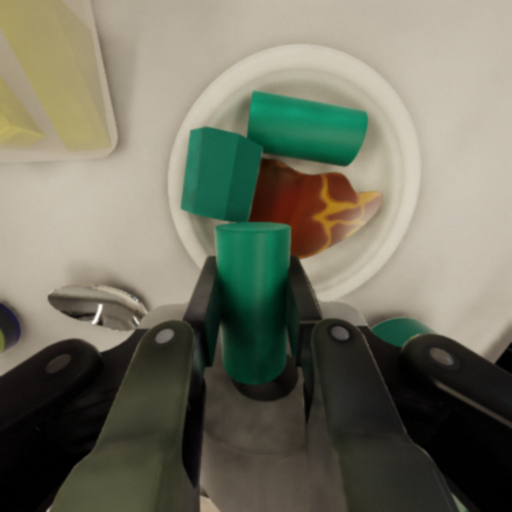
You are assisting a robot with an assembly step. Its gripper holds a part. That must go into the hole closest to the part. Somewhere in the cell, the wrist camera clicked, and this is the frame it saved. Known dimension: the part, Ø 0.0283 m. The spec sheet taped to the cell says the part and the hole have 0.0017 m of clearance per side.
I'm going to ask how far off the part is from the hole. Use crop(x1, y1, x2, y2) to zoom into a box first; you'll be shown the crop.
crop(150, 160, 430, 440)
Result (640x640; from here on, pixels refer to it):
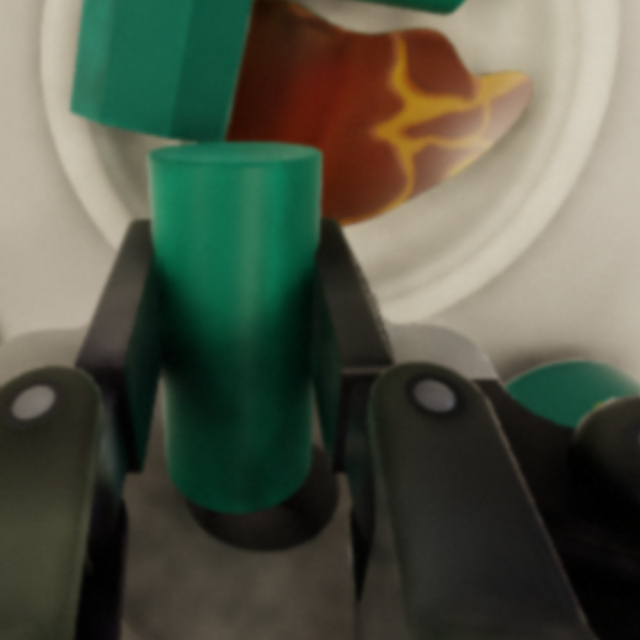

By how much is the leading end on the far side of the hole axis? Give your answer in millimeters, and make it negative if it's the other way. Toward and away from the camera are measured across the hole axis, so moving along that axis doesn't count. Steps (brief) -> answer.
Leading end at [238, 452], hole at [261, 478]
Gap along the axis ≈ 8.0 mm
Pushed straight in, it lands at [238, 485]
Its miss has a component of 7.2 px towards the camera
Scale that way ≈ 3.96 px/mm
Offset = 7.2 / 3.96 = 1.8 mm
Answer: -1.8

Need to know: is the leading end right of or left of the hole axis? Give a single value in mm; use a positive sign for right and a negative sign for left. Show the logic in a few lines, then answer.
Leading end at [238, 452], hole at [261, 478]
Gap along the axis ≈ 8.0 mm
Pushed straight in, it lands at [238, 485]
Its miss has a component of 22.2 px left
Scale that way ≈ 4.91 px/mm
Offset = 22.2 / 4.91 = 4.5 mm
Answer: -4.5
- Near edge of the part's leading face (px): [236, 515]
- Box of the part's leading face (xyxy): [166, 406, 310, 515]
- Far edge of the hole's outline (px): [259, 425]
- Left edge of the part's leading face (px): [167, 452]
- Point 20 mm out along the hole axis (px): [262, 394]
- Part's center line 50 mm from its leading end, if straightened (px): [237, 206]
